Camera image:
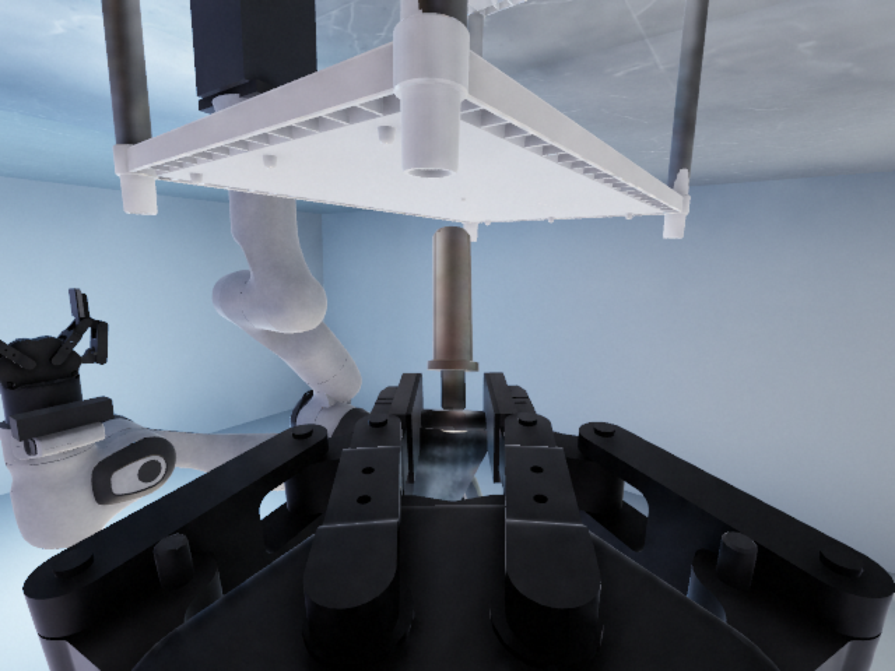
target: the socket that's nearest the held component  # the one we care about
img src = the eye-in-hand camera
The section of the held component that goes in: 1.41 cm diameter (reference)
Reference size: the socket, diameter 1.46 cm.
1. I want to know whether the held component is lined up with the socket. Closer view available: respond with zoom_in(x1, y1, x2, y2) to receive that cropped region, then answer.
zoom_in(320, 150, 560, 390)
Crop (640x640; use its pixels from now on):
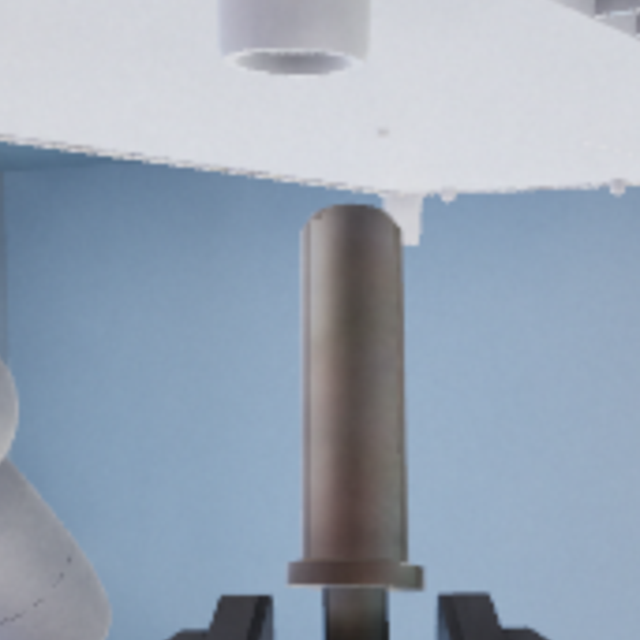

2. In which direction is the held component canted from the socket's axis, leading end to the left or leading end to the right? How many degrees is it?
Right, 0.6°

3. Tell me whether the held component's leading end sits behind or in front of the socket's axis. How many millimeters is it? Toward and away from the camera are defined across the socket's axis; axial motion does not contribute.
Unclear from this view: somewhere between 5.0 mm in front and 6.0 mm behind. I'd look again from closer, or from another side.

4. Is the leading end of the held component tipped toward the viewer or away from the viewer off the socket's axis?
Away
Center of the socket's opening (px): (293, 63)
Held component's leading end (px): (351, 214)
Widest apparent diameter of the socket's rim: 113 px
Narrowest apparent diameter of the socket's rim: 23 px
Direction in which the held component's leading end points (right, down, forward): [0.02, -1.00, 0.06]
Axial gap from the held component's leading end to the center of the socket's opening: 19.6 mm
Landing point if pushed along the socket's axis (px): (354, 64)
